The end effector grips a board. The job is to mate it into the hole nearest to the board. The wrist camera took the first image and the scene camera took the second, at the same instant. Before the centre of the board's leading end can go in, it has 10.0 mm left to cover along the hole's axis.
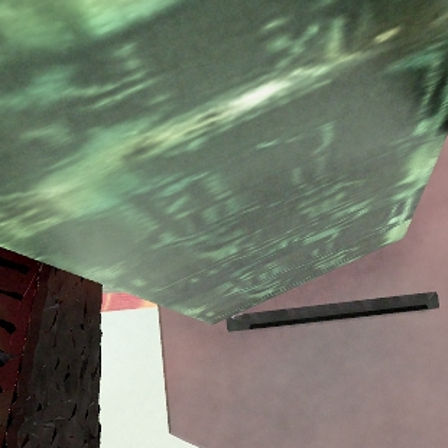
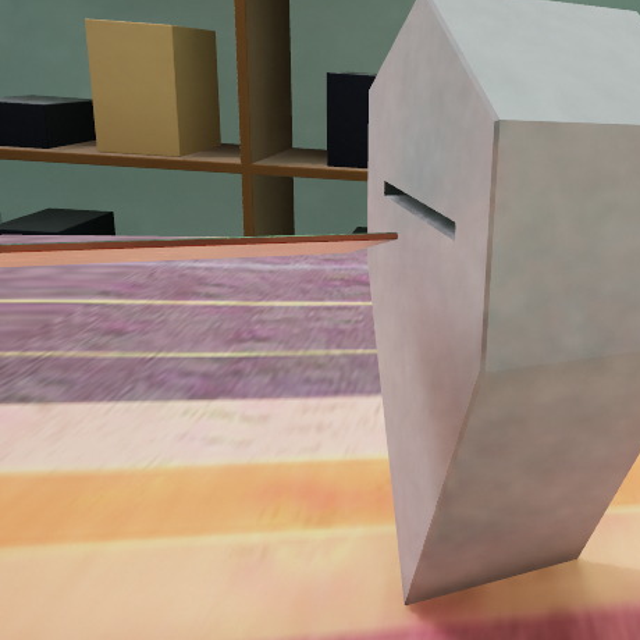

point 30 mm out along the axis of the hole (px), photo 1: (323, 300)
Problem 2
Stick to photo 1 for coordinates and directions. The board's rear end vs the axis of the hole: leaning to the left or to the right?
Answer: right
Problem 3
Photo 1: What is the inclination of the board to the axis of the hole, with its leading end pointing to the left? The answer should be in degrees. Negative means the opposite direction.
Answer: 2
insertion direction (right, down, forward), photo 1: [0.14, 0.18, 0.97]
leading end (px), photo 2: (369, 243)
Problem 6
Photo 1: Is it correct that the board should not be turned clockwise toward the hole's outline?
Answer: No
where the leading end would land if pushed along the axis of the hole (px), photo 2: (420, 241)
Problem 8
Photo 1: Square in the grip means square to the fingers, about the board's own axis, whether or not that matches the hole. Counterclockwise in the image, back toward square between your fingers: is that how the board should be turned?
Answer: No
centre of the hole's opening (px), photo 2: (415, 207)
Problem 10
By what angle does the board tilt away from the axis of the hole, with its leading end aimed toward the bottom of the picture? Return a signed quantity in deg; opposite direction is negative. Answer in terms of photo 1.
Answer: 0
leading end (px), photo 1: (306, 278)
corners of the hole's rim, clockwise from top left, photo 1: (225, 315), (437, 291), (439, 308), (227, 332)
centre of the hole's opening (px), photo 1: (331, 312)
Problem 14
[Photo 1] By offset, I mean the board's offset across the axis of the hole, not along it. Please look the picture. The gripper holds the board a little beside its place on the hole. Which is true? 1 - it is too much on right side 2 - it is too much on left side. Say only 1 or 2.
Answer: 2
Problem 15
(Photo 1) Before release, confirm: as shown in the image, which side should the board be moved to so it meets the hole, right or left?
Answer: Right
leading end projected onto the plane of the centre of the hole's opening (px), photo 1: (310, 283)
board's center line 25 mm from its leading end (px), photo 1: (300, 263)
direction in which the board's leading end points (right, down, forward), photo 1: [0.12, 0.18, 0.98]
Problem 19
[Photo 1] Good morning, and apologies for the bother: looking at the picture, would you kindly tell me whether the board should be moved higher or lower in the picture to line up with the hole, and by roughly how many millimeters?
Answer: Lower, by 6 mm
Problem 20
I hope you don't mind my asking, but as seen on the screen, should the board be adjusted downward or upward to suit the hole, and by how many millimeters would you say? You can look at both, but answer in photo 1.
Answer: Downward, 6 mm
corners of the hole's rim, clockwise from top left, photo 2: (384, 180), (455, 222), (455, 241), (384, 195)
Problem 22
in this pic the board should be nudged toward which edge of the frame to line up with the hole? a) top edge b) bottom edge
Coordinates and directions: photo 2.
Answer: a
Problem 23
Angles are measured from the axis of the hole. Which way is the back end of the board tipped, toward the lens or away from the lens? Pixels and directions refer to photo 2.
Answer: Away from the lens
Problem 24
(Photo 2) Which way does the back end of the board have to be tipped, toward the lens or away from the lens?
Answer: Toward the lens
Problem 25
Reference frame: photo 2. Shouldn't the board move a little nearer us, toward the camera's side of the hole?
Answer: No
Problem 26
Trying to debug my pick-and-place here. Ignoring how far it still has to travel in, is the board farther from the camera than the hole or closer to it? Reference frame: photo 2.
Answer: Closer
